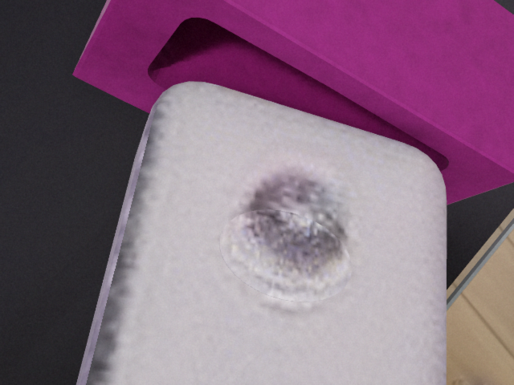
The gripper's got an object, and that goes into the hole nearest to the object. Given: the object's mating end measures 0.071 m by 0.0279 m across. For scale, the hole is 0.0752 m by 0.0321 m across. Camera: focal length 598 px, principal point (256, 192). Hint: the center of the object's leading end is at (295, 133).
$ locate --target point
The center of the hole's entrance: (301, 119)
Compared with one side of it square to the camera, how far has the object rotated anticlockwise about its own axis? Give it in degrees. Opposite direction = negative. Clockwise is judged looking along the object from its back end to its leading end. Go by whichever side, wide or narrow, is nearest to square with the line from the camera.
-18.2
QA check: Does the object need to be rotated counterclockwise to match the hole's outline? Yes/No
No
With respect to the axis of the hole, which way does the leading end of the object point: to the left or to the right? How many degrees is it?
Left, 5.8°
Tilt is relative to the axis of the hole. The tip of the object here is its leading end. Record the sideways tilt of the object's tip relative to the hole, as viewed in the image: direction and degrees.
Left, 5.8°
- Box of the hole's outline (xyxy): [141, 7, 460, 197]
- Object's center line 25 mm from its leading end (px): (283, 228)
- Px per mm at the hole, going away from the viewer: 2.2
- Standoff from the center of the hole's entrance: 0.4 cm
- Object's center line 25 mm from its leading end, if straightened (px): (272, 226)
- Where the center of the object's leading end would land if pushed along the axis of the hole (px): (299, 118)
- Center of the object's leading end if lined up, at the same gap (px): (297, 134)
